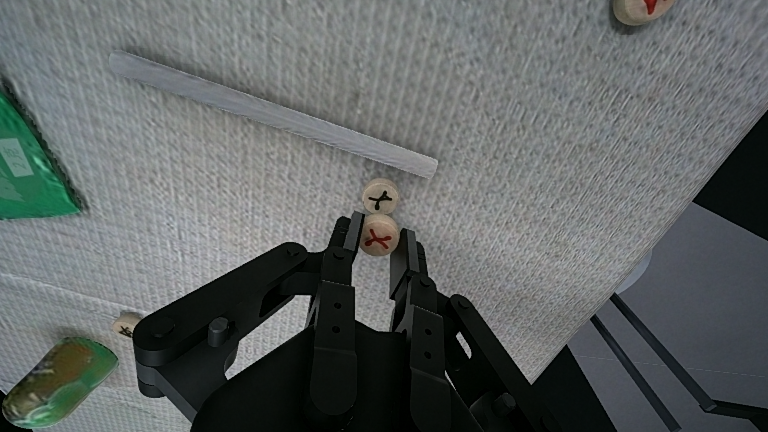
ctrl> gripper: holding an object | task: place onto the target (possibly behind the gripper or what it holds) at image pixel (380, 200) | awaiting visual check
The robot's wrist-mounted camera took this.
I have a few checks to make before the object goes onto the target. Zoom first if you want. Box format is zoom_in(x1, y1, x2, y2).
zoom_in(320, 180, 420, 280)
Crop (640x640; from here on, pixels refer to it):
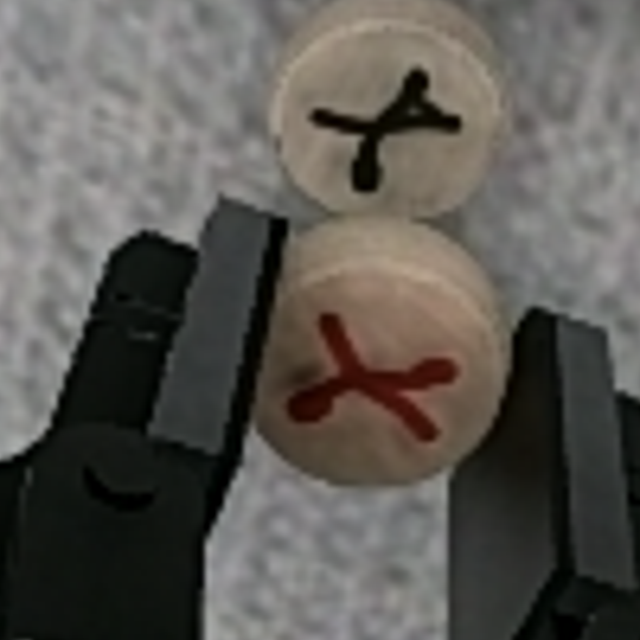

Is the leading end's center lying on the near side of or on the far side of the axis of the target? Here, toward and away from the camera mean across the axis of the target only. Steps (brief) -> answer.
Leading end at [373, 324], target at [387, 130]
Gap along the axis ≈ 23.2 mm
Pushed straight on, it lands at [384, 202]
Its miss has a component of 72.3 px to the far side
Scale that way ≈ 8.53 px/mm
Offset = 72.3 / 8.53 = 8.5 mm
Final answer: Far side

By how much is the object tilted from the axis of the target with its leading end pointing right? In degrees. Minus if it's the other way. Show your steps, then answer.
Leading end at [373, 324]
10 mm back along its center line: [371, 377]
If it were straight, that would be at [367, 385]
The difference has a component of 2.6 px right
At about 11.26 px/mm, that's 2.6 / 11.26 = 0.2 mm
Its rear end leans asin(0.2 / 10) = 1° that way, so its leading end points left
Final answer: -1

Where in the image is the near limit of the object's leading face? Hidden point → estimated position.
[383, 209]

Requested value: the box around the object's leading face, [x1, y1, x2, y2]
[246, 209, 500, 432]

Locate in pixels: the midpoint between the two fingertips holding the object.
[370, 383]

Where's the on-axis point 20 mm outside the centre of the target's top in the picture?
[378, 228]

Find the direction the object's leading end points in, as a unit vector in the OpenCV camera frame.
[0.00, -0.43, 0.90]

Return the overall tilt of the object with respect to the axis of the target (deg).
5
